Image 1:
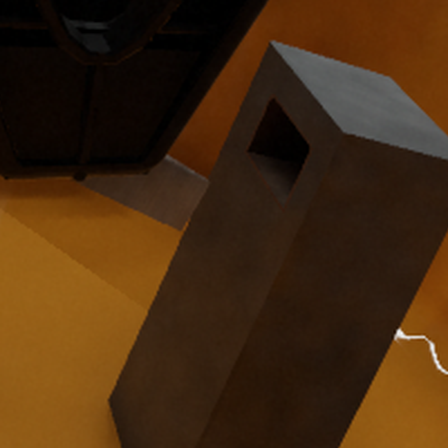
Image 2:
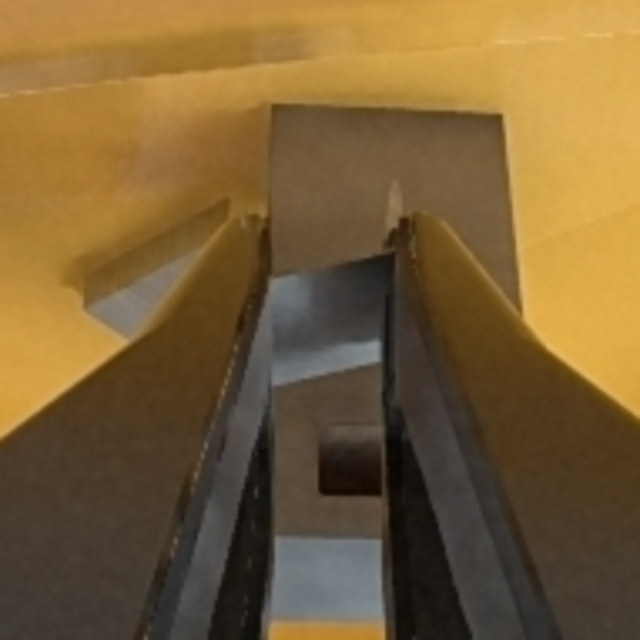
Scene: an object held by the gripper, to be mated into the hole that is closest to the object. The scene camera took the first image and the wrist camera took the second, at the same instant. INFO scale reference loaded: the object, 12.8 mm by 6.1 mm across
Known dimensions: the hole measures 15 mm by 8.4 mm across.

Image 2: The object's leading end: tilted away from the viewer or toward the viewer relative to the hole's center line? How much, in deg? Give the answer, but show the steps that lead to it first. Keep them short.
If it were straight, the object would be seen about 35° from end-on
It's seen about 20° from end-on
Its rear end leans 35 - 20 = 15° toward the viewer, so its leading end points away from the viewer
=> 15° away

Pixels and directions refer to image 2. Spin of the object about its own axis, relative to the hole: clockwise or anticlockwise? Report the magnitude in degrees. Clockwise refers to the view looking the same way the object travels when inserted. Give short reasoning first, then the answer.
Across its leading end, its midline runs from (257, 358) to (387, 328)
Matched to the hole, that would run from (256, 342) to (389, 344)
So it's rolled about 15° anticlockwise
=> 15° anticlockwise

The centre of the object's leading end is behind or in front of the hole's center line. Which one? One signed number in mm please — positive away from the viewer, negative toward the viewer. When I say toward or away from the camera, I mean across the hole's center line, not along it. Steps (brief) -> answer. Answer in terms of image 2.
Image 2: leading end at (322, 343), hole at (391, 461)
Image 1: leading end at (172, 190), hole at (277, 149)
Let g be the gap along the axis, d the offset away from image 2's camera, and s the offset to the right in image 2
s ≈ -8.3 mm
In image 2 it looks 9.8 mm out along the axis: 0.52 g + 0.86 d + 0.04 s = 9.8
In image 1 it looks 10.1 mm out along the axis: 0.9 g + 0.21 d + 0.38 s = 10.1
Solving: g = 13.9 mm, d = 3.3 mm
=> 3.3
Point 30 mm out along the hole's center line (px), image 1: (31, 89)
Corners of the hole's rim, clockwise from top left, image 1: (272, 95), (311, 147), (282, 208), (246, 151)
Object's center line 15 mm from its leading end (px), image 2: (326, 283)
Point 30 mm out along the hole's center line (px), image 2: (424, 282)
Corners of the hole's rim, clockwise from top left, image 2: (317, 424), (462, 428), (467, 498), (318, 495)
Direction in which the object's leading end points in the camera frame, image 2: [-0.09, 0.32, 0.94]
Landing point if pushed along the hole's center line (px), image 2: (315, 421)
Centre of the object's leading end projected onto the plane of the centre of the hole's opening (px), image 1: (282, 212)
